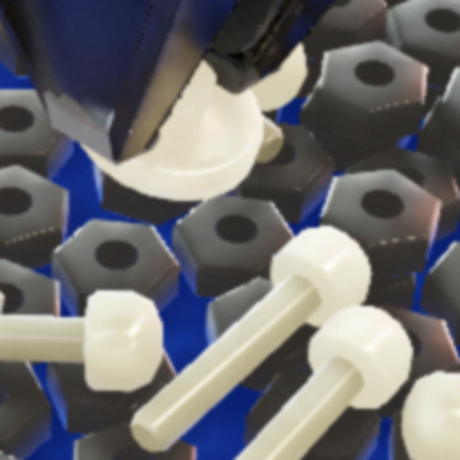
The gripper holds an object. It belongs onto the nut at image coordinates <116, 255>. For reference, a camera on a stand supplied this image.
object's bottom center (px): [165, 128]
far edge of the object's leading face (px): [170, 62]
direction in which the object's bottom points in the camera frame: [-0.29, 0.59, 0.76]

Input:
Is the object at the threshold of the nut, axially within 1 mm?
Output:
no
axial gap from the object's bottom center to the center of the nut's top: 15.1 mm
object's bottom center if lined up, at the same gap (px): [126, 76]
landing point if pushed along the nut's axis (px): [152, 306]

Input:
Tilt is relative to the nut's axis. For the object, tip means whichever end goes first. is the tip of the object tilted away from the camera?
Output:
yes

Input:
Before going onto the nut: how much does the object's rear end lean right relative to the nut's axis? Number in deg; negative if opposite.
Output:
+11

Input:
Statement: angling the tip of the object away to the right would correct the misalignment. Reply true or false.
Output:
true

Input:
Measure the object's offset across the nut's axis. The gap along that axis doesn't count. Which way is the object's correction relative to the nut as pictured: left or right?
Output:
Left

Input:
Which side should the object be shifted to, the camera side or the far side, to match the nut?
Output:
The far side, 4.7 mm.

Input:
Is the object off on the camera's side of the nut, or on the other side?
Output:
the camera's side
